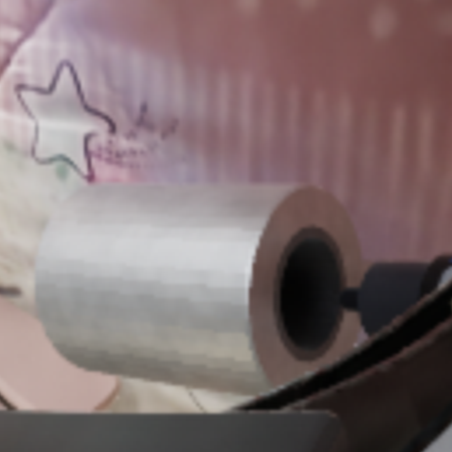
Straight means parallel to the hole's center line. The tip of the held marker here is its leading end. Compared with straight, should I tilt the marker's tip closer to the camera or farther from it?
Closer to the camera.
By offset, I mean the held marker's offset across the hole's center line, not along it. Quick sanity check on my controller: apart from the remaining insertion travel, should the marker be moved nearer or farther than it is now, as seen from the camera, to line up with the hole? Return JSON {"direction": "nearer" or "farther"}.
{"direction": "nearer"}
